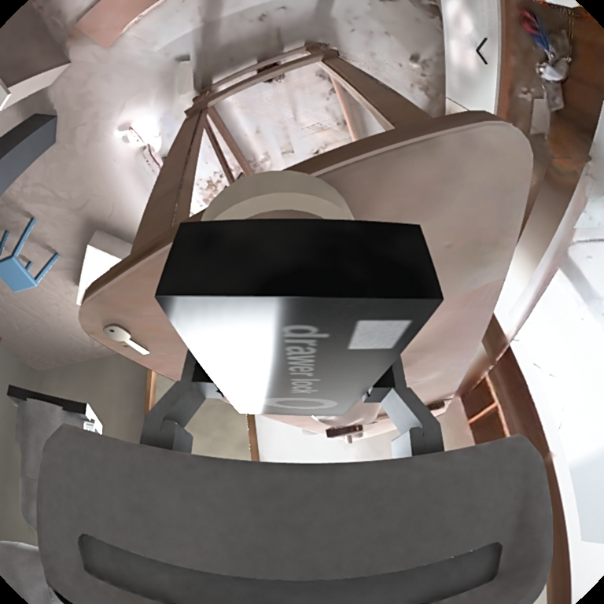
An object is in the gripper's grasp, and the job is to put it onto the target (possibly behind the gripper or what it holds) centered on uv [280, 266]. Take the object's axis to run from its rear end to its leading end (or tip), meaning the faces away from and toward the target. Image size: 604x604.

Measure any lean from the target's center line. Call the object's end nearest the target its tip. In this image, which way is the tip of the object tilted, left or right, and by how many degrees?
Right, 9 degrees

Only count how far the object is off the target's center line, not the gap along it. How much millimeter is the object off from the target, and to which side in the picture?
1 mm to the left

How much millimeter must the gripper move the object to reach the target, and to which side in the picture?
1 mm to the right

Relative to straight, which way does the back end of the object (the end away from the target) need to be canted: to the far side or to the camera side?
Camera side

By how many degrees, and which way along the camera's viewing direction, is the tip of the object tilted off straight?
5° toward the camera
